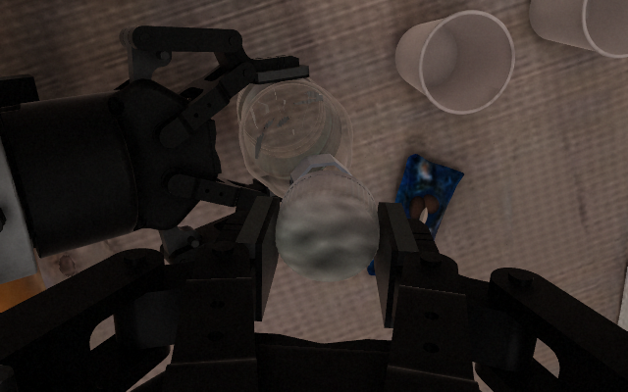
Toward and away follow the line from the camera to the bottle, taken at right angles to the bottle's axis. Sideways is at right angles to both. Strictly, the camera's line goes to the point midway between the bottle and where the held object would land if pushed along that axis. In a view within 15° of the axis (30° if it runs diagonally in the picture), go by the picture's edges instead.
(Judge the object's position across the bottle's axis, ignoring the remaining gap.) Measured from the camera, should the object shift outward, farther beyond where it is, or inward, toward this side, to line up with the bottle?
Outward
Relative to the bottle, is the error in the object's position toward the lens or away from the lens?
Toward the lens
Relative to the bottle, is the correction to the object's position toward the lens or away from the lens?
Away from the lens
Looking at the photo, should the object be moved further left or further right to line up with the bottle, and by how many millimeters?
Further right, 2.6 mm
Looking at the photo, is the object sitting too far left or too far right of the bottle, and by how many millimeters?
Too far left, 2.6 mm
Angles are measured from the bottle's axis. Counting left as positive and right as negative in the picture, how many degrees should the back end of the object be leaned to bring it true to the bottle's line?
-13°
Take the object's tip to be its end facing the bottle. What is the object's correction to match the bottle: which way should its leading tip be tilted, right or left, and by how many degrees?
Left, 13 degrees
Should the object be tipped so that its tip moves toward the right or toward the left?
Its tip should move toward the left.
